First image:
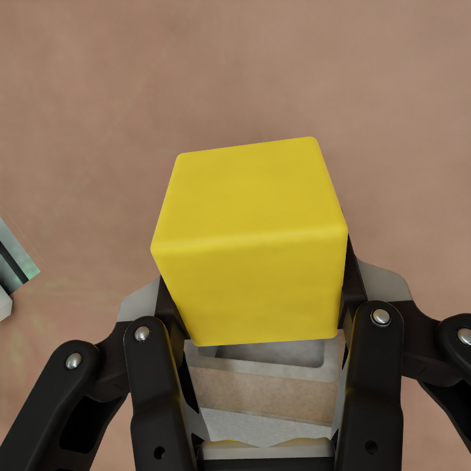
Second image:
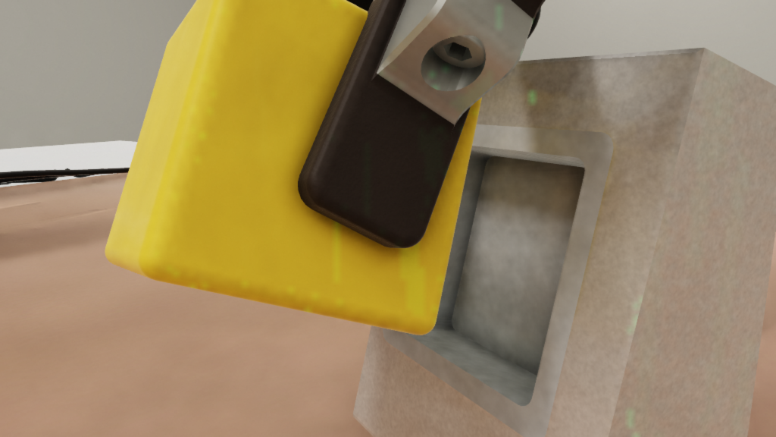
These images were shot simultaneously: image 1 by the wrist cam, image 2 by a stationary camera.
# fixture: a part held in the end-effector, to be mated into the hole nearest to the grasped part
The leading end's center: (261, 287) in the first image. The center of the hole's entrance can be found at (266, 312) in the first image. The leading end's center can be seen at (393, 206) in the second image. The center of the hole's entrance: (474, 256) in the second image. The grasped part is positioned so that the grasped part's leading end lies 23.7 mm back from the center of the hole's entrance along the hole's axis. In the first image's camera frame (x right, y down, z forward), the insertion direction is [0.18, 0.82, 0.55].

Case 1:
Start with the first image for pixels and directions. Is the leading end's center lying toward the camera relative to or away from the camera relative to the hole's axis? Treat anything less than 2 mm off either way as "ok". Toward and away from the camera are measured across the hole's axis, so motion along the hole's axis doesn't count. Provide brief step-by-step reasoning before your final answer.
The first image: leading end at (261, 287), hole at (266, 312)
The second image: leading end at (393, 206), hole at (474, 256)
Let g be the gap along the axis, d the offset away from the first image's camera, and s the offset to the right in the first image
s ≈ -0.3 mm
In the first image it looks 9.7 mm out along the axis: 0.68 g + 0.73 d = 9.7
In the second image it looks -8.8 mm across the axis (down is positive): 0.99 d + 0.14 s = -8.8
Solving: g = 23.8 mm, d = -8.8 mm
=> Toward

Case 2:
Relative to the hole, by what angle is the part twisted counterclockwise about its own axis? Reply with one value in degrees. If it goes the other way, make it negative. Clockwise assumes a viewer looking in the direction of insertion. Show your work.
Across its leading end, its midline runs from (200, 292) to (324, 282)
Matched to the hole, that would run from (202, 283) to (325, 292)
So it's rolled about 11° counterclockwise
=> 11

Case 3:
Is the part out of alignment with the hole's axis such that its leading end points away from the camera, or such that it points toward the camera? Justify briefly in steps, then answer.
Leading end at (261, 287)
50 mm back along its center line: (244, 183)
If it were straight, that would be at (240, 172)
The difference has a component of 9.7 px toward the camera
At about 1.33 px/mm, that's 9.7 / 1.33 = 7.3 mm
Its back end leans asin(7.3 / 50) = 8° that way, so its leading end points away from the camera
=> Away

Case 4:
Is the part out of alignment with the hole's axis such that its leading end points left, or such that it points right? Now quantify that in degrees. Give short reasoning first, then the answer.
Leading end at (261, 287)
50 mm back along its center line: (244, 183)
If it were straight, that would be at (240, 172)
The difference has a component of 2.3 px right
At about 3.25 px/mm, that's 2.3 / 3.25 = 0.7 mm
Its back end leans asin(0.7 / 50) = 1° that way, so its leading end points left
=> Left, 1 deg
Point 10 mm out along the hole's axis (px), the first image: (263, 296)
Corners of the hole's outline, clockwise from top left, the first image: (226, 273), (326, 275), (323, 368), (195, 355)
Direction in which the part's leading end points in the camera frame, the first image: [0.15, 0.73, 0.67]
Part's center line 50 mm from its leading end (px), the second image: (159, 126)
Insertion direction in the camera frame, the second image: [0.83, 0.13, 0.54]
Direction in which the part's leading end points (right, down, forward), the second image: [0.83, 0.27, 0.50]
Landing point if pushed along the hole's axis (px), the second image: (475, 220)
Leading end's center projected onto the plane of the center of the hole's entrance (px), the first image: (268, 327)
